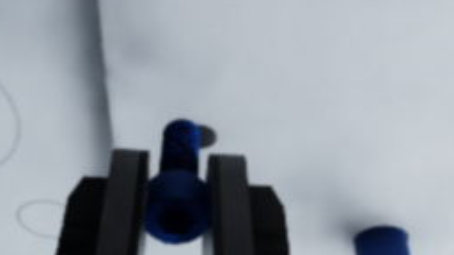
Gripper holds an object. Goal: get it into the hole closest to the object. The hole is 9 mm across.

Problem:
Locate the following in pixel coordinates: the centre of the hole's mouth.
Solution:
(198, 137)
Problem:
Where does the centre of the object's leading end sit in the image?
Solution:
(181, 133)
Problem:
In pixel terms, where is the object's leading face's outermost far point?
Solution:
(180, 147)
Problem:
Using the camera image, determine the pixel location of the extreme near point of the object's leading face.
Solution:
(182, 118)
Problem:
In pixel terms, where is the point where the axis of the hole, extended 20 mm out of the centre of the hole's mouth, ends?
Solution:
(195, 199)
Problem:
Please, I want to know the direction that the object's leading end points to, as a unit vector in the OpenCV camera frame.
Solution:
[0.01, -0.61, 0.79]
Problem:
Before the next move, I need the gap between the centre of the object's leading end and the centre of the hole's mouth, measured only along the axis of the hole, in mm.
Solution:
12.8 mm
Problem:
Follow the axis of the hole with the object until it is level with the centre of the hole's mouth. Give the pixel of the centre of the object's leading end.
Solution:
(184, 93)
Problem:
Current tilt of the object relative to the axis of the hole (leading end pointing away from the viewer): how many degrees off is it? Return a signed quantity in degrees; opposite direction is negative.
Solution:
11
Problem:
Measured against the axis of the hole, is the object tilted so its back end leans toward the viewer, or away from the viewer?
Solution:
Toward
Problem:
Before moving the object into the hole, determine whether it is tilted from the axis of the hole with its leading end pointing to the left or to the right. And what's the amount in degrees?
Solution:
Left, 1 degree
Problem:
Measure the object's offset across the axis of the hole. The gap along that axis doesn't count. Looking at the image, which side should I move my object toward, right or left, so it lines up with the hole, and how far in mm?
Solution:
Right, 4.2 mm
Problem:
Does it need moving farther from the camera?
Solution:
Yes.
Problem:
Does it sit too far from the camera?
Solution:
No.
